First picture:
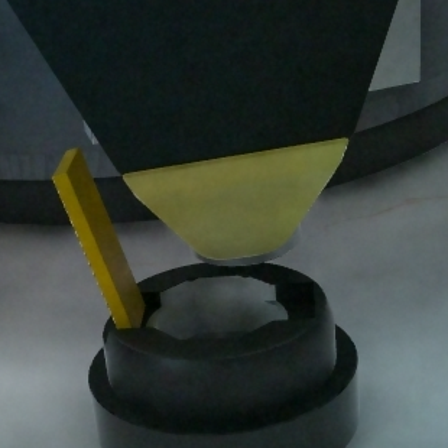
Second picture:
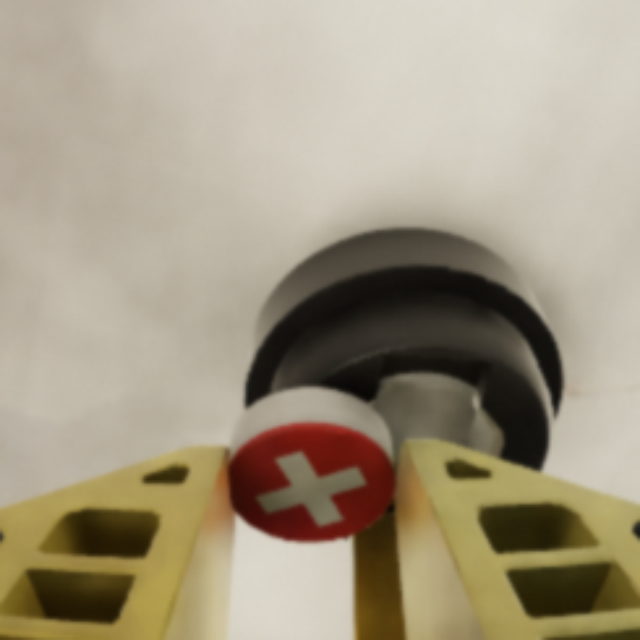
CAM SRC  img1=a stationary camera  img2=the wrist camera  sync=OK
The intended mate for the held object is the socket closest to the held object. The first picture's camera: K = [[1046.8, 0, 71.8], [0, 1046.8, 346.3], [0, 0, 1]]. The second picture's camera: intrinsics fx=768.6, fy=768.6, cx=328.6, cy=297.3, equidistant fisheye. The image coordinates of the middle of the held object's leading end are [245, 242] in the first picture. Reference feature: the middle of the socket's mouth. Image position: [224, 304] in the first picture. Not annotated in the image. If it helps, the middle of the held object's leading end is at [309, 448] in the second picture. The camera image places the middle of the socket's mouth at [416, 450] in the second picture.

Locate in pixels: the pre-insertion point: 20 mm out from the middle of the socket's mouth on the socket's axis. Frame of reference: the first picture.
[215, 205]

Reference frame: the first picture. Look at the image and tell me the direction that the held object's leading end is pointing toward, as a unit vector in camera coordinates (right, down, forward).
[0.18, 0.86, 0.47]

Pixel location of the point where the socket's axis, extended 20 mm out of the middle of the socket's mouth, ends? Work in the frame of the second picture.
[433, 553]

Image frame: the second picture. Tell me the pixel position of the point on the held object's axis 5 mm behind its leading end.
[310, 474]

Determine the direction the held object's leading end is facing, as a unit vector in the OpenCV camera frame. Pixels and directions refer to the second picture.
[-0.03, -0.54, 0.84]

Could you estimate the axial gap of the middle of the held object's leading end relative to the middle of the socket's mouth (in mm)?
5.4

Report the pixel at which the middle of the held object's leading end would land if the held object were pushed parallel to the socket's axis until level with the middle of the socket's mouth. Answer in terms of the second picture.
[309, 422]

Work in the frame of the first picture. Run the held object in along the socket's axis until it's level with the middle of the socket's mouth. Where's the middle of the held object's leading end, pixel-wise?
[247, 267]

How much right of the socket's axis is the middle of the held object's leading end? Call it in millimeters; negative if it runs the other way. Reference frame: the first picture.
5.0

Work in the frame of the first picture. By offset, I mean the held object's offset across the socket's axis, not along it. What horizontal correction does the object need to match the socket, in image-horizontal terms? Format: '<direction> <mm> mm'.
left 5.0 mm

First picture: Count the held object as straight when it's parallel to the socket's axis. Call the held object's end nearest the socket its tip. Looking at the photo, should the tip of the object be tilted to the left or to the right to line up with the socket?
To the left.

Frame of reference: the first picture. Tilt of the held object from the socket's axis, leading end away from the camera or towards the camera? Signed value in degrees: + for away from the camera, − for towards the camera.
1

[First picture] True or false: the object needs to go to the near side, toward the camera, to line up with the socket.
True
